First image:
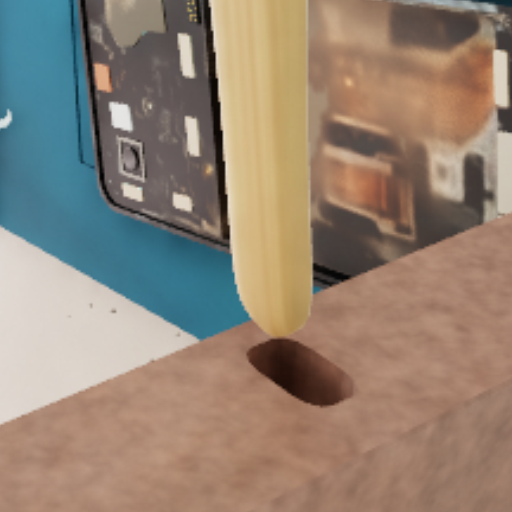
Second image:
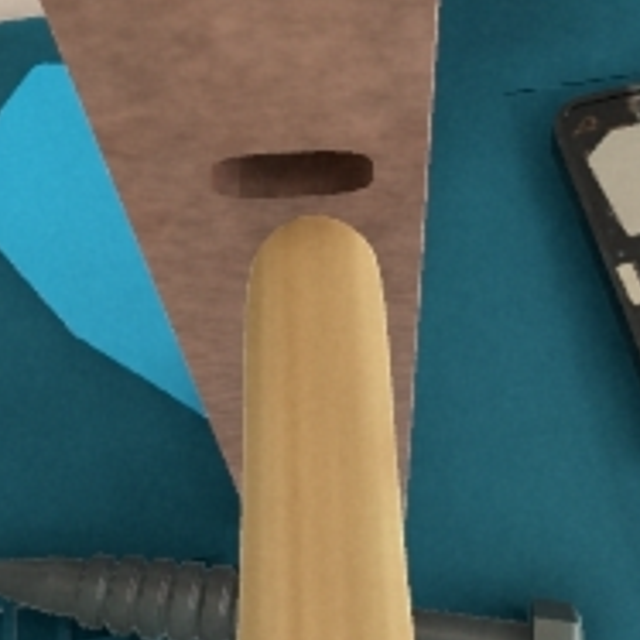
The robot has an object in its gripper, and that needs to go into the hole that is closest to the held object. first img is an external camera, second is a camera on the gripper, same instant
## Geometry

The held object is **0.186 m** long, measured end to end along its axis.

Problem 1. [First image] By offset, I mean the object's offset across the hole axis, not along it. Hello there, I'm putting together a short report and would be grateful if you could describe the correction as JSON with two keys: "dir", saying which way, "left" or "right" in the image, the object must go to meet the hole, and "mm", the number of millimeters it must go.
{"dir": "right", "mm": 3.3}
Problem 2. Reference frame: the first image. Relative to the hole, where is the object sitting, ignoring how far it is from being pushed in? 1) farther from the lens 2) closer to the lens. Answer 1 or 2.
2
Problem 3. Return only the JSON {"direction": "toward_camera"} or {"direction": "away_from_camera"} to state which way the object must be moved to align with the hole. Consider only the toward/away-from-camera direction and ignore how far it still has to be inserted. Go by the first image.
{"direction": "away_from_camera"}
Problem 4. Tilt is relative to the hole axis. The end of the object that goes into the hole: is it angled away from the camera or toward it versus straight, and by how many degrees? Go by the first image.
Away from the camera, 5°
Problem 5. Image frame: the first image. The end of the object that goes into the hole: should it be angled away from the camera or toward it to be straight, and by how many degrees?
Toward the camera, 5°
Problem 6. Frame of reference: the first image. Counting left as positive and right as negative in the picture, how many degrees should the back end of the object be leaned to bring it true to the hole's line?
-6°
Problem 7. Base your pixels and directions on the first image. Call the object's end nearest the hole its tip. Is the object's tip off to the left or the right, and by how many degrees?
The right, 6°
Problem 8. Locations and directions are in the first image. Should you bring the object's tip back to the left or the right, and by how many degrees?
The left, 6°
